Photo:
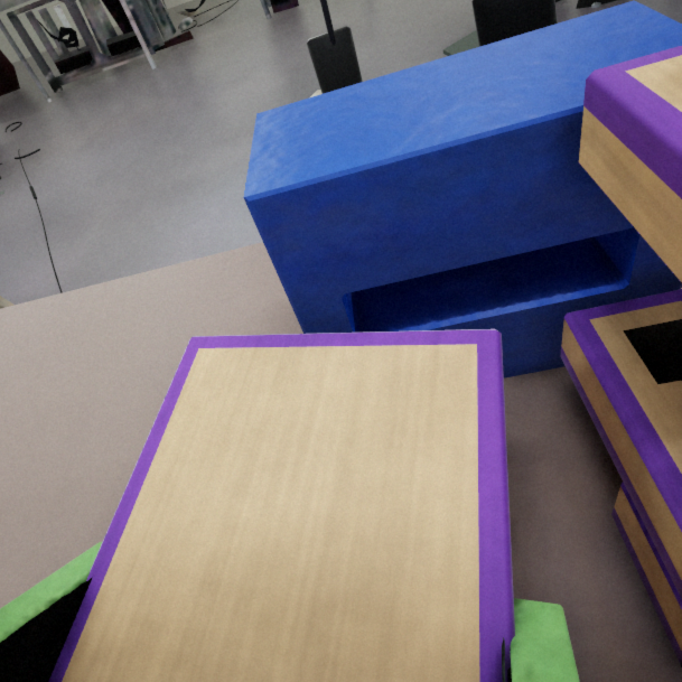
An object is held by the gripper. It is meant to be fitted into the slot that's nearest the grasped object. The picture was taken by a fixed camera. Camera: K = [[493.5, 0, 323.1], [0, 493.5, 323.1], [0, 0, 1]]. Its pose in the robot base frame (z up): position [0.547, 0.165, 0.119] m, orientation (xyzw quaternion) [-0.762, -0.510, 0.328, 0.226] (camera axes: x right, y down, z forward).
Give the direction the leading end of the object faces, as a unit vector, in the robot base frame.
[-0.88, 0.47, 0.07]
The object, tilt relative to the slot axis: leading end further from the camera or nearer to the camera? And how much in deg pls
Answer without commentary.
3.8° nearer
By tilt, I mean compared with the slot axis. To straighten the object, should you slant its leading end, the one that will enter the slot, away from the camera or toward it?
away
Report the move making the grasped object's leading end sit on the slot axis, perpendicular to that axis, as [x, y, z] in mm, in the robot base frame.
[8.2, 33.2, -9.2]
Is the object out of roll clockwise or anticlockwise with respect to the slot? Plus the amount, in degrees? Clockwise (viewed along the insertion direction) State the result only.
0.2° clockwise
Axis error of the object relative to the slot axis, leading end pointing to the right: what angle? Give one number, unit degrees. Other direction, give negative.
14.0
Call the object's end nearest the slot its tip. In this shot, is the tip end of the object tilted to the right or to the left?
It's tilted to the right.
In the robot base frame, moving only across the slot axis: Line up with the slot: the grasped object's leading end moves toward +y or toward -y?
+y
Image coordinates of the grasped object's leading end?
[338, 353]
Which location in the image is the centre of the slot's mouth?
[485, 291]
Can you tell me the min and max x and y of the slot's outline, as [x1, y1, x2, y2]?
[340, 225, 641, 344]
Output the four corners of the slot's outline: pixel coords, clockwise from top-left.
[340, 294], [641, 225], [628, 287], [357, 344]
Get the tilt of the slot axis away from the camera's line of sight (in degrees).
44.9
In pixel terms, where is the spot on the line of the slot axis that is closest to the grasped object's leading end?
[508, 348]
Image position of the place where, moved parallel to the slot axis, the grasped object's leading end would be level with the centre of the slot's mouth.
[334, 295]
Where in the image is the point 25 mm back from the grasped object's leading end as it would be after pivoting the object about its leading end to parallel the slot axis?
[346, 462]
